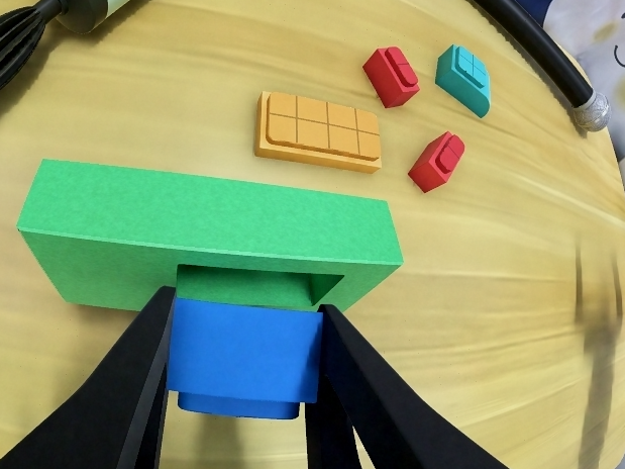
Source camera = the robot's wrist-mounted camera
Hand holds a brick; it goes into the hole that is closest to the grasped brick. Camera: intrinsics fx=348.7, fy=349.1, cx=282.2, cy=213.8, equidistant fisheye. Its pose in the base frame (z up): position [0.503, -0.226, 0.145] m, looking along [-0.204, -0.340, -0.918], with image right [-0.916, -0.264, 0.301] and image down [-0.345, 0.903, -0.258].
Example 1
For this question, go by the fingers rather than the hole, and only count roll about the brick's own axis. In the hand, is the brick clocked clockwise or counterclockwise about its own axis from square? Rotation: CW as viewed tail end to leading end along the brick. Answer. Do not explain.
counterclockwise
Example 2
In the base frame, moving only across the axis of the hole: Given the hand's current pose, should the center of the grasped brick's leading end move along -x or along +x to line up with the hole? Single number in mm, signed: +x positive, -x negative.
-2.0
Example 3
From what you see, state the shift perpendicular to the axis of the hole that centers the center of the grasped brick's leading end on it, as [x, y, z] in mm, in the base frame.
[-2.0, -0.6, 0.2]
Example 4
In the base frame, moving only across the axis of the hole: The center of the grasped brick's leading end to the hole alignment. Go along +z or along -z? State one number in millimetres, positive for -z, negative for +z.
-0.2
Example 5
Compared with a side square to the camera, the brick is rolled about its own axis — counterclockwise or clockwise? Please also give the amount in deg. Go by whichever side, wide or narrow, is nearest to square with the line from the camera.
clockwise, 2°
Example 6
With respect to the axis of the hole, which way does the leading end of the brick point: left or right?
right
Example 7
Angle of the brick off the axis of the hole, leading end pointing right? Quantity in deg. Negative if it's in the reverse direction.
8
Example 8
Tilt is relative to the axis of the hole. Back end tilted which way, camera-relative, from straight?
Away from the camera.
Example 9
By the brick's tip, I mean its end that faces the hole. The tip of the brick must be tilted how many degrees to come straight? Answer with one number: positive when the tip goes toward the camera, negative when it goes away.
-17°
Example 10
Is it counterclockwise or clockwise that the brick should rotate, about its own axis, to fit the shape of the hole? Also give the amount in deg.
clockwise, 9°
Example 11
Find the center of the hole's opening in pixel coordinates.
[255, 289]
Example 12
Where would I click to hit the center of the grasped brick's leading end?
[247, 307]
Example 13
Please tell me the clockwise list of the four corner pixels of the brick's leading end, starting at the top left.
[171, 296], [324, 312], [309, 314], [182, 301]
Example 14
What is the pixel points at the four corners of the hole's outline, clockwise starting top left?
[177, 263], [346, 274], [313, 306], [175, 299]
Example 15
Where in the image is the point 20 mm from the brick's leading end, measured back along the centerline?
[239, 395]
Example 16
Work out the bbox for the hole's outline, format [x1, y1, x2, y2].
[175, 263, 346, 306]
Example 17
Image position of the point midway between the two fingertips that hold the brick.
[245, 314]
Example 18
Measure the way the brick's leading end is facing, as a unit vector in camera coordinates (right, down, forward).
[0.08, -0.94, 0.32]
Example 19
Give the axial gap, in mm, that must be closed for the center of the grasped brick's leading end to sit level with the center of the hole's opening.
4.5 mm
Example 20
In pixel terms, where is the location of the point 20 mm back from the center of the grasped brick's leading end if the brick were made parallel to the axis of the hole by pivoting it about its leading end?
[251, 397]
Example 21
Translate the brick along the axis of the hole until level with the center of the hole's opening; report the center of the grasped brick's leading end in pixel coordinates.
[246, 289]
